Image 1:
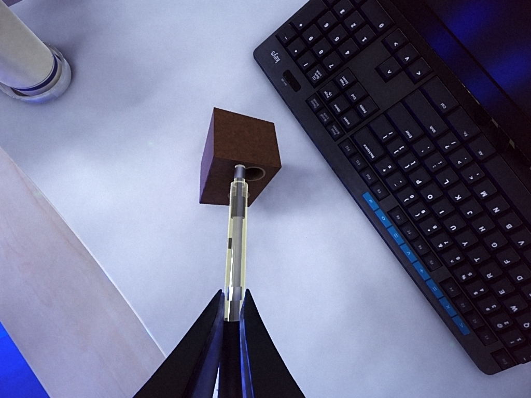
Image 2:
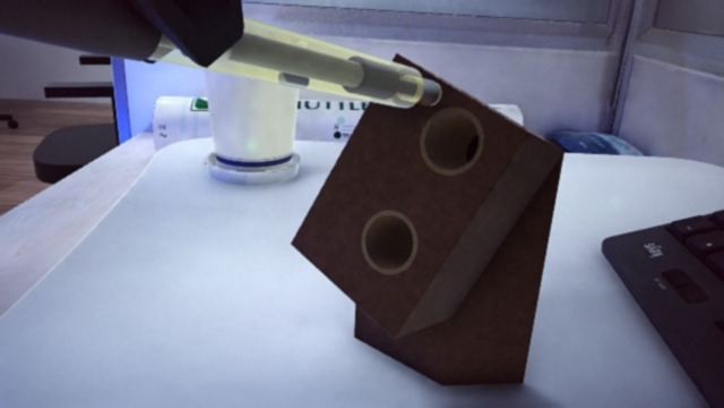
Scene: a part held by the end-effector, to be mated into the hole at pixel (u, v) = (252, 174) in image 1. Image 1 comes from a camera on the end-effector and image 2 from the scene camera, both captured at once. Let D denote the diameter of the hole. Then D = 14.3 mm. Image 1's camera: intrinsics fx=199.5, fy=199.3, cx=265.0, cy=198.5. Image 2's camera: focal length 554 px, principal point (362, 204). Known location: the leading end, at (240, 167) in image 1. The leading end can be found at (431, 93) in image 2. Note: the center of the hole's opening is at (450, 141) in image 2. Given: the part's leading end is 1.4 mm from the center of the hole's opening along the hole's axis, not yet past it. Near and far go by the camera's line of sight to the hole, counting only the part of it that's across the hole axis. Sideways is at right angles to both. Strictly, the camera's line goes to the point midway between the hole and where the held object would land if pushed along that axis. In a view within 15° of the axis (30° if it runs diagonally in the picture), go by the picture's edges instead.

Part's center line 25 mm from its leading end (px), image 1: (238, 207)
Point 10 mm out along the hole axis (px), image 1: (253, 187)
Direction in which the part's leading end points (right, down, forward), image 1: [-0.01, -0.93, 0.36]
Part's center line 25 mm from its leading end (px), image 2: (371, 79)
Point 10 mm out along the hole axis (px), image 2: (434, 135)
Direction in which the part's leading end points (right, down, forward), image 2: [0.62, -0.03, 0.79]
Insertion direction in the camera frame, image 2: [0.52, 0.03, 0.85]
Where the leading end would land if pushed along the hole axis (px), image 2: (433, 94)
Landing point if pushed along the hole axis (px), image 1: (239, 165)
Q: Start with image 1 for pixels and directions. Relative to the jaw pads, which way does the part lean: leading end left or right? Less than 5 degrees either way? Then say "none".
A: none
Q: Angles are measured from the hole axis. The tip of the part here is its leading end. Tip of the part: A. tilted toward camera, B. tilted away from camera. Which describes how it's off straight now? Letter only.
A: A
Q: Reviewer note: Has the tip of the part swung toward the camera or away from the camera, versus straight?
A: The tip has swung 5° toward the camera.
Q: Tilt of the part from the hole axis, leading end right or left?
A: Right
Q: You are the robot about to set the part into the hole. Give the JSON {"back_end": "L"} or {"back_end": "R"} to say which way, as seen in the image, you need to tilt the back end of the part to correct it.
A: {"back_end": "R"}
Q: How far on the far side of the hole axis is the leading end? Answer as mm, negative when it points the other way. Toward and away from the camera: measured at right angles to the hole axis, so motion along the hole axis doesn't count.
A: -10.7
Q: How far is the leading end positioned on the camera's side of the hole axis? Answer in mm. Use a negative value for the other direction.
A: 10.7
